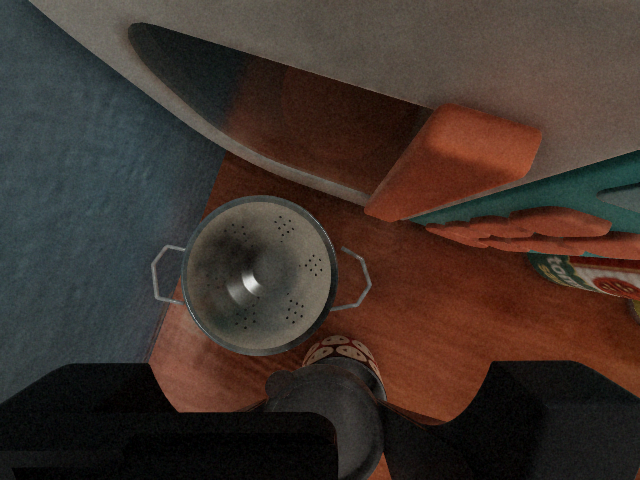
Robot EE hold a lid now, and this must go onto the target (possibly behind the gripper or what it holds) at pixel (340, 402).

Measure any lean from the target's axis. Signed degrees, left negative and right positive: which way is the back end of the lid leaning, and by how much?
+4°

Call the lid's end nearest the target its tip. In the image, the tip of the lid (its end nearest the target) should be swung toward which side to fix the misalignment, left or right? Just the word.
right

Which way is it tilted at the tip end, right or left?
left

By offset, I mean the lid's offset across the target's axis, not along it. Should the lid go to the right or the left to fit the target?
It should go to the right.

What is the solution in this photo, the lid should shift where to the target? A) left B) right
B

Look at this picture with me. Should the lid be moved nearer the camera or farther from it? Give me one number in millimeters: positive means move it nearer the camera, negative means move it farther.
-6 mm

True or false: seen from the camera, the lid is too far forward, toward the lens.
True

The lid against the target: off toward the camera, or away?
toward the camera
